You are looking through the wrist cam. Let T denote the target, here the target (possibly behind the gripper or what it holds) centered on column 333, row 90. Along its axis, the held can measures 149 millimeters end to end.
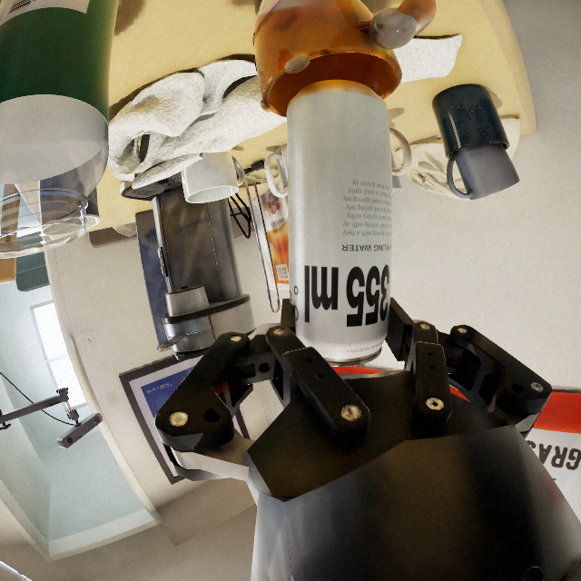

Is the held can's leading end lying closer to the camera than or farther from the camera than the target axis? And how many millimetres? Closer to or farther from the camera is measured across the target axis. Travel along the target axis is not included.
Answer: 4.9 mm closer
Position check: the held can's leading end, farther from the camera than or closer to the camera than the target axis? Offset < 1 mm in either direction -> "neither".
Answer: Closer
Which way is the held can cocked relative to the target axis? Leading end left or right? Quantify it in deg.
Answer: 12° right
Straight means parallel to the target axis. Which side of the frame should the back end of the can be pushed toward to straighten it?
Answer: Right
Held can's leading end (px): (336,97)
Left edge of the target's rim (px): (272,108)
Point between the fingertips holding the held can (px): (337,310)
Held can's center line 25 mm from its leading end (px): (338,135)
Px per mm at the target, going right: 1.6
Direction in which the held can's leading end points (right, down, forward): [-0.01, -0.98, -0.20]
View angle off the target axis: 61°
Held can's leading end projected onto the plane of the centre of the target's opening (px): (333,86)
